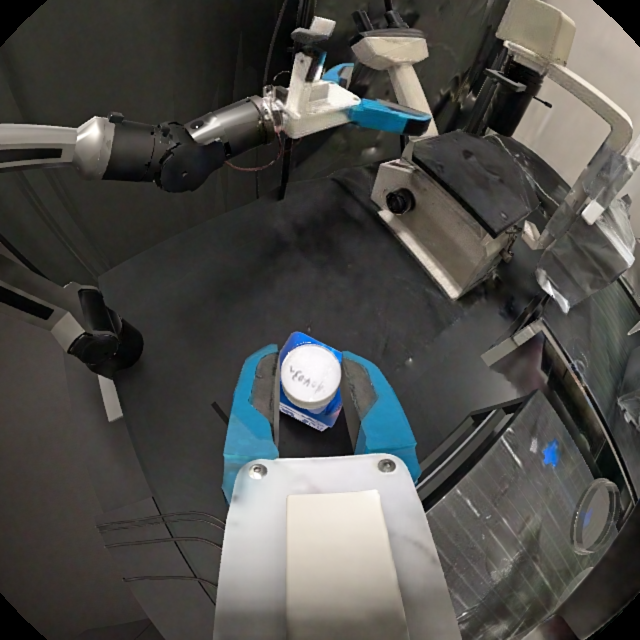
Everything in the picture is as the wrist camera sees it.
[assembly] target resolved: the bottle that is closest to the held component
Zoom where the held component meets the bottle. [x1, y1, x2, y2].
[260, 330, 390, 460]
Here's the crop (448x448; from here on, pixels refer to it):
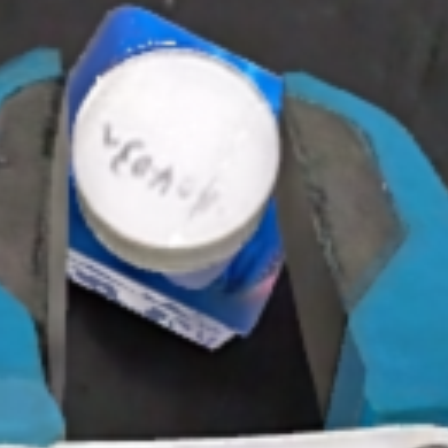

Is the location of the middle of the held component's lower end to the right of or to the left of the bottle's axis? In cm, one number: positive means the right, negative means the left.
+0.20

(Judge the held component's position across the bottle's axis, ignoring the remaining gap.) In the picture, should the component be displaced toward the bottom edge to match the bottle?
No

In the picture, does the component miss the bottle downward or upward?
It misses downward in the picture.

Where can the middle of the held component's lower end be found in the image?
[174, 175]

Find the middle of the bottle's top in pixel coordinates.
[165, 110]

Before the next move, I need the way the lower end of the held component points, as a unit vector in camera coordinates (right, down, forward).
[-0.04, 0.42, 0.90]

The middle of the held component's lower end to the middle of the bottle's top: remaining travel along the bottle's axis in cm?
Can't tell exactly at this size: about 0.00 to 1.20 cm. A closer look would settle it.

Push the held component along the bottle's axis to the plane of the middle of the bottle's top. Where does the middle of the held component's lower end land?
[173, 181]

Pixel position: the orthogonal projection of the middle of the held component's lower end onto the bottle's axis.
[165, 103]
